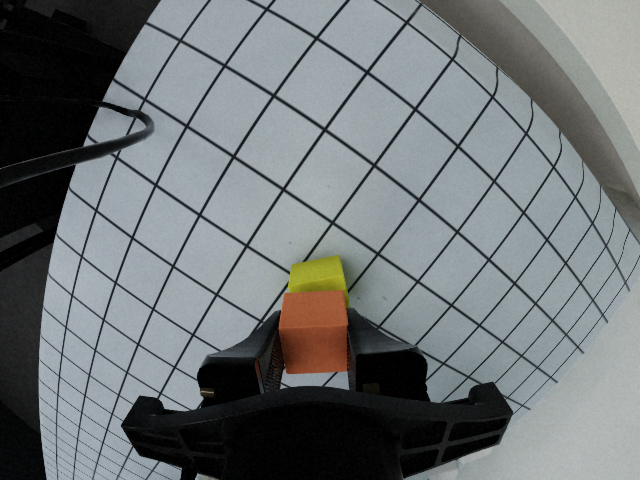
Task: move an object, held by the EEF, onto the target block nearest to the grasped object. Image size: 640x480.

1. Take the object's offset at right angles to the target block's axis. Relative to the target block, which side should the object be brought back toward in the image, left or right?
Right
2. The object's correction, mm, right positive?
4 mm
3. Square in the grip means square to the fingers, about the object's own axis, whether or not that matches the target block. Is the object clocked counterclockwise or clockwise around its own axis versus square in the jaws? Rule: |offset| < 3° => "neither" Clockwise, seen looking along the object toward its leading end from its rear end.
neither
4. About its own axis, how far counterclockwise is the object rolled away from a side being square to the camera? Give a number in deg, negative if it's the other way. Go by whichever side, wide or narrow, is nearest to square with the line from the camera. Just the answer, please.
4
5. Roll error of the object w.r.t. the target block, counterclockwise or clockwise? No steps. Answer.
clockwise
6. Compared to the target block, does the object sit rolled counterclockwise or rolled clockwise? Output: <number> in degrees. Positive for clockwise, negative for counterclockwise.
9
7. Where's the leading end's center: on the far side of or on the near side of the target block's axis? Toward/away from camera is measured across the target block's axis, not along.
far side
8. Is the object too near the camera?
No
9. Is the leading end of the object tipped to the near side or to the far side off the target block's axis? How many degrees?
5° to the near side
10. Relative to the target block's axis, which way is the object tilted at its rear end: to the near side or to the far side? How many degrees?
5° to the far side
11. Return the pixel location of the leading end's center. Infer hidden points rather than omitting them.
(315, 314)
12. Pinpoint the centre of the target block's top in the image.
(321, 305)
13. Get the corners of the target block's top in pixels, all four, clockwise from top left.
(287, 286), (344, 274), (353, 322), (301, 333)
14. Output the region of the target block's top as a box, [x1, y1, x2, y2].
[287, 274, 353, 333]
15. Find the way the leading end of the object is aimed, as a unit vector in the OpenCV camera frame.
[-0.01, -0.39, 0.92]
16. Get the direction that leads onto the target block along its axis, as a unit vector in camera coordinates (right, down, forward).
[-0.02, -0.31, 0.95]
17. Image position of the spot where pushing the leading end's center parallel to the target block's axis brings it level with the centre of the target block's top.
(315, 310)
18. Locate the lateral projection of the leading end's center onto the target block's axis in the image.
(321, 309)
